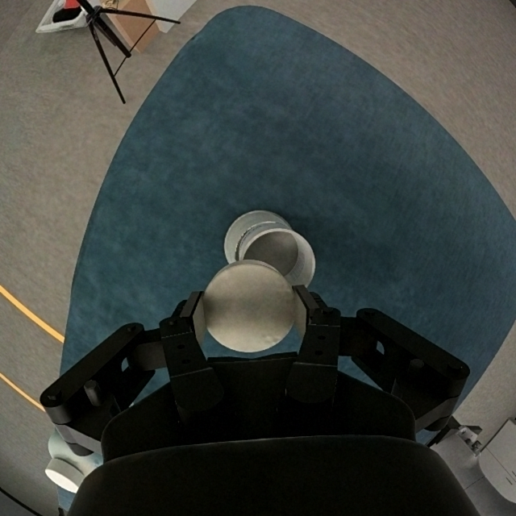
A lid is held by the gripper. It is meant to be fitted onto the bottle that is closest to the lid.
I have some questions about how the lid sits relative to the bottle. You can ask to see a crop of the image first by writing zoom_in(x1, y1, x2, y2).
zoom_in(140, 240, 340, 440)
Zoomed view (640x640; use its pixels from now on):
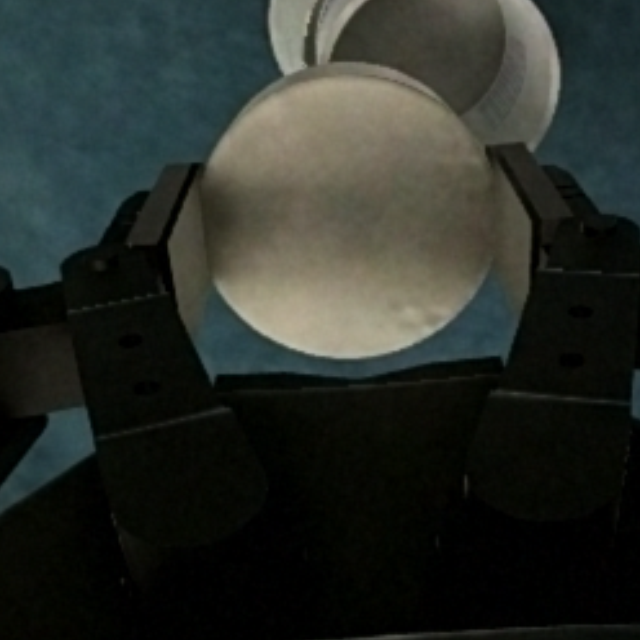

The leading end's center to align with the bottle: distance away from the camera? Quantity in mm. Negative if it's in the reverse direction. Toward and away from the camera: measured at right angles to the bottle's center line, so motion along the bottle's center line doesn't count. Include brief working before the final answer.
Leading end at (346, 193), bottle at (440, 85)
Gap along the axis ≈ 2.7 mm
Pushed straight on, it lands at (346, 188)
Its miss has a component of 73.5 px farther from the camera
Scale that way ≈ 4.77 px/mm
Offset = 73.5 / 4.77 = 15.4 mm
=> -15.4

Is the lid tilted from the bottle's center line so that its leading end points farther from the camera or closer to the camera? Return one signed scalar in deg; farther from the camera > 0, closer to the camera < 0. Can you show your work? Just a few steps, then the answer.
If it were straight, the lid would be seen about 22° from end-on
It's seen about 18° from end-on
Its tail end leans 22 - 18 = 4° closer to the camera, so its leading end points farther from the camera
=> 4

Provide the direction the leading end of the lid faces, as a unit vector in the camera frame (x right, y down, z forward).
[-0.05, -0.15, 0.99]

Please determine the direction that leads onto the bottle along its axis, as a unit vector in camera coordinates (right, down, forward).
[-0.07, -0.21, 0.97]

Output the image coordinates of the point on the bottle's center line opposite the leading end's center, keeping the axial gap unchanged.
(442, 88)
